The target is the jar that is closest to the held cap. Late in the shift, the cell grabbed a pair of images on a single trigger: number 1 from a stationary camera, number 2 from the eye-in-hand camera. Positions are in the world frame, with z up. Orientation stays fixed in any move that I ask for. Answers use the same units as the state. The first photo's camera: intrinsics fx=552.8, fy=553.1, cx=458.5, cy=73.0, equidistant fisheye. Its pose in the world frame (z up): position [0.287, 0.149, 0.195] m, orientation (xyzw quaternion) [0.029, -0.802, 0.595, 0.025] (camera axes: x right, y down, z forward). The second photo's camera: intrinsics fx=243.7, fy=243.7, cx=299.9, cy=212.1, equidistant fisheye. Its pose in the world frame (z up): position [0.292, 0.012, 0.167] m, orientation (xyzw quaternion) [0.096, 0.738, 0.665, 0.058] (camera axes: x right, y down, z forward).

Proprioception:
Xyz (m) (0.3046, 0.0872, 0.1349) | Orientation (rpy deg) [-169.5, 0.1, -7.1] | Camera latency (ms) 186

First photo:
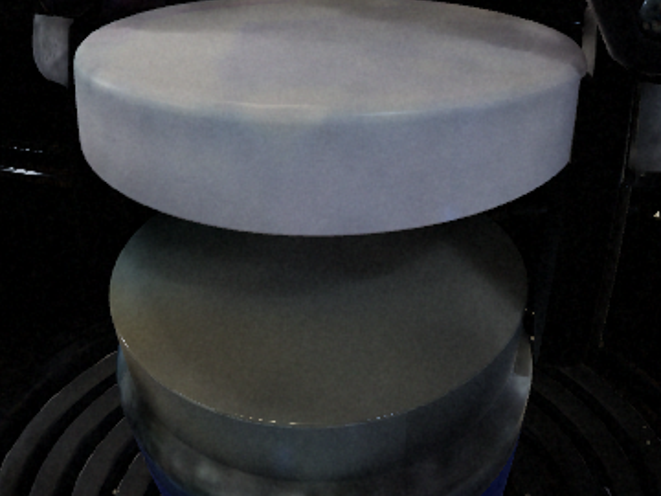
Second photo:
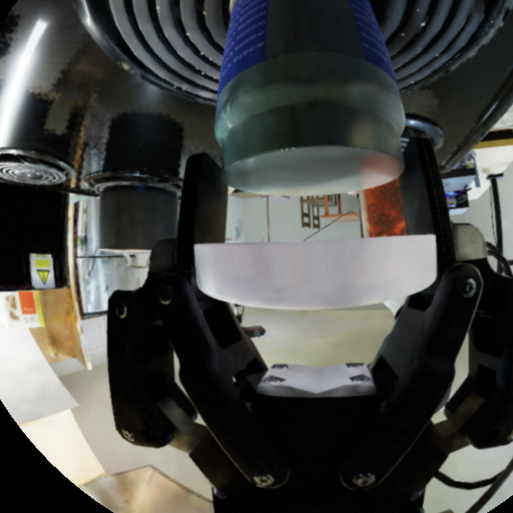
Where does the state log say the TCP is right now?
(0.3046, 0.0872, 0.1349)
